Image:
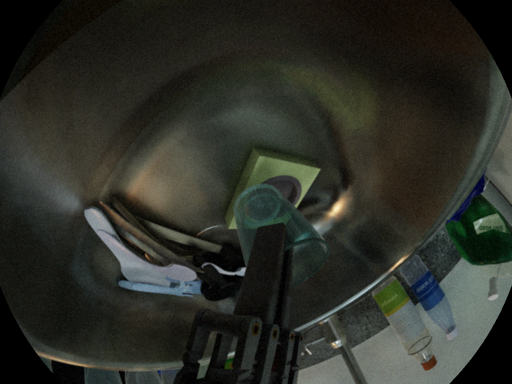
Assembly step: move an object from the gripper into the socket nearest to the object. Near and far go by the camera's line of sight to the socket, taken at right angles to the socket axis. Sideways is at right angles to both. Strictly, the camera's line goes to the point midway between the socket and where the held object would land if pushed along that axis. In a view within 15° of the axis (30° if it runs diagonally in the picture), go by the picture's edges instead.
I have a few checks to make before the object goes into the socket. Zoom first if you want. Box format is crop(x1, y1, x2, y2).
crop(160, 170, 320, 330)
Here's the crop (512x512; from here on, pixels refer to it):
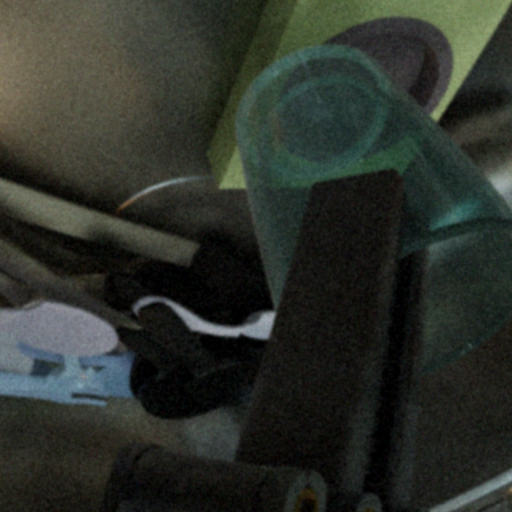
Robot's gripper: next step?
Tilt the object's back end 8° further from the camera, pivoting on its leading end. Move the object 20.3 mm to the right and 15.3 mm further from the camera. Then guide it straight in.
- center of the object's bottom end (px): [313, 111]
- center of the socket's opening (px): [368, 97]
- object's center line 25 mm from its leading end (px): [337, 157]
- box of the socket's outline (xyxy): [292, 31, 438, 153]
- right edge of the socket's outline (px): [437, 57]
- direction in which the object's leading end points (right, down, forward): [-0.30, -0.54, 0.79]
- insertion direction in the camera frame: [-0.34, -0.63, 0.70]
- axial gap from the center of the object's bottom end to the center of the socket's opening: 5.9 mm
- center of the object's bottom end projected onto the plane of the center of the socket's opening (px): [307, 100]
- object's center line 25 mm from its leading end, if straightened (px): [339, 162]
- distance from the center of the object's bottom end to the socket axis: 25.5 mm
